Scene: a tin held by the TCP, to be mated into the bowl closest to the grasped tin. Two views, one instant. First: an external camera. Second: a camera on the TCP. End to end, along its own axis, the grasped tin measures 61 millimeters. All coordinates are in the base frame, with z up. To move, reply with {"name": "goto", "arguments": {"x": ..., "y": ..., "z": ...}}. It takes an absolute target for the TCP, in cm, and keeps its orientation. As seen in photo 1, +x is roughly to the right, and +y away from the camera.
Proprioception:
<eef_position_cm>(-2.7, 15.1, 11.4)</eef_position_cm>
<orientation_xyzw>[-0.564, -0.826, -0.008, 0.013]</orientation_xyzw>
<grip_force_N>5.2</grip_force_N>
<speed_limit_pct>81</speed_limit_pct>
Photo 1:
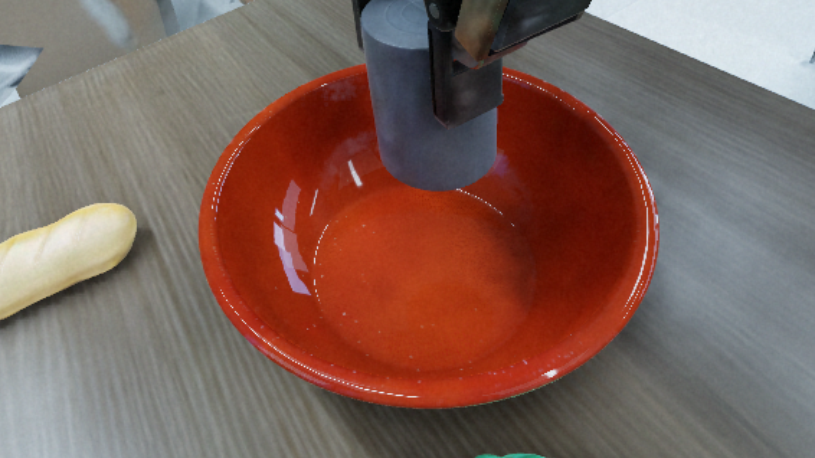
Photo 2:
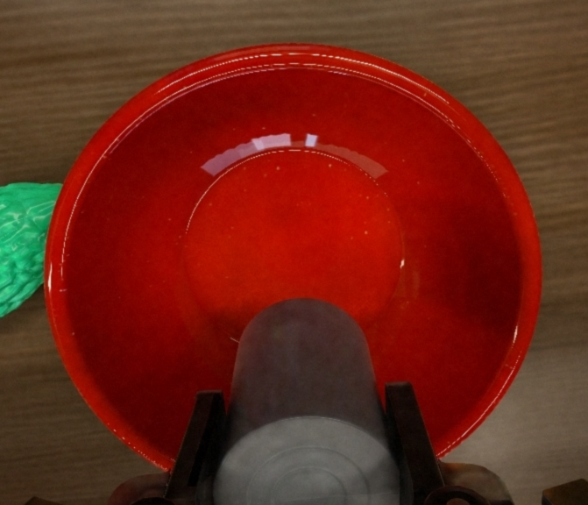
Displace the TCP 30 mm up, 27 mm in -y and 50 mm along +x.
{"name": "goto", "arguments": {"x": 2.3, "y": 12.4, "z": 14.4}}
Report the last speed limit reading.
81%
